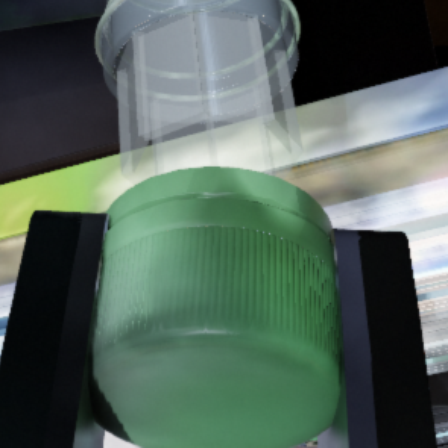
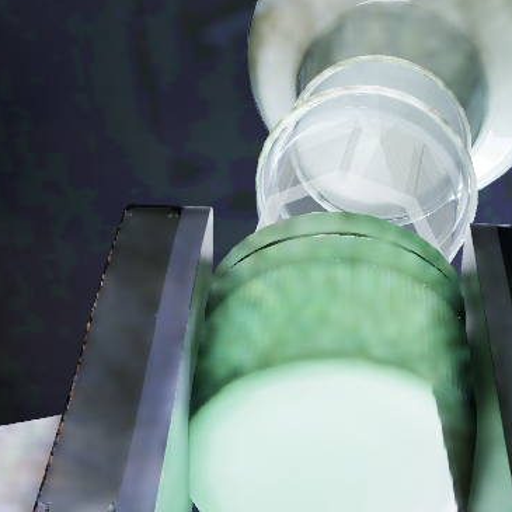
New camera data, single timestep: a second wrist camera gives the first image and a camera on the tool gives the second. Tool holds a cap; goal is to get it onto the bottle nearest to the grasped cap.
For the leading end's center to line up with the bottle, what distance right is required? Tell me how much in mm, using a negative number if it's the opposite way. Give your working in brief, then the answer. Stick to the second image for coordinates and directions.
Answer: Leading end at (335, 320), bottle at (345, 263)
Gap along the axis ≈ 10.1 mm
Pushed straight on, it lands at (349, 269)
Its miss has a component of 5.7 px right
Scale that way ≈ 9.88 px/mm
Offset = 5.7 / 9.88 = 0.6 mm
=> -0.6
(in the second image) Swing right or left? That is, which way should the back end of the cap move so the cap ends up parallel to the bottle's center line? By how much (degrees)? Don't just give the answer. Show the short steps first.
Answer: Leading end at (335, 320)
10 mm back along its center line: (333, 395)
If it were straight, that would be at (319, 380)
The difference has a component of 17.3 px right
At about 11.66 px/mm, that's 17.3 / 11.66 = 1.5 mm
Its back end leans asin(1.5 / 10) = 9° that way, so its leading end points left
=> 9° left
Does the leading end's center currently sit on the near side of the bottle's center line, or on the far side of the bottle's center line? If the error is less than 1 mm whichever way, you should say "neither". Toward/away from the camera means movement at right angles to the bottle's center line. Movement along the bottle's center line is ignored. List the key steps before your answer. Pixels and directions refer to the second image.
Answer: The second image: leading end at (335, 320), bottle at (345, 263)
The first image: leading end at (216, 240), bottle at (212, 163)
Let g be the gap along the axis, d the offset away from the second image's camera, and s the offset to the right in the second image
s ≈ 0.6 mm
In the second image it looks 5.3 mm out along the axis: 0.48 g + 0.88 d = 5.3
In the first image it looks 8.3 mm out along the axis: 0.85 g - 0.5 d - 0.13 s = 8.3
Solving: g = 10.1 mm, d = 0.5 mm
=> neither
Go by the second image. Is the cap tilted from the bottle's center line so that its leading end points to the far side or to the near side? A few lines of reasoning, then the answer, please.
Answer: Leading end at (335, 320)
10 mm back along its center line: (333, 395)
If it were straight, that would be at (319, 380)
The difference has a component of 12.7 px to the far side
At about 9.82 px/mm, that's 12.7 / 9.82 = 1.3 mm
Its back end leans asin(1.3 / 10) = 7° that way, so its leading end points to the near side
=> near side
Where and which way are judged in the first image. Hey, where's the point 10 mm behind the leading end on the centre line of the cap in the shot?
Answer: (214, 323)
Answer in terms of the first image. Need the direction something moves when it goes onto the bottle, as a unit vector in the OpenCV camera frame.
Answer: [-0.10, -0.80, 0.59]
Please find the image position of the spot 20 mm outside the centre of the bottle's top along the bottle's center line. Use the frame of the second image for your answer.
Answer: (315, 372)
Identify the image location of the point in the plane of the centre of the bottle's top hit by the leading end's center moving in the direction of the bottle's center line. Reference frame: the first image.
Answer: (208, 160)
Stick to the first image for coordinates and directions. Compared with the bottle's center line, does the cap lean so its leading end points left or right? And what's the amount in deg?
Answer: 6° right
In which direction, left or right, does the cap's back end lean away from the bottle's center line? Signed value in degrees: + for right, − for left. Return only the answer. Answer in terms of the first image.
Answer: -6
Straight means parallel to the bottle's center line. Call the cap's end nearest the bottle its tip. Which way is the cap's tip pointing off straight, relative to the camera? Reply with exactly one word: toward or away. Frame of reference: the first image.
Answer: away
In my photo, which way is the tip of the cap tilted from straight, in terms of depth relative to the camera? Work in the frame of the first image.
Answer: Away from the camera
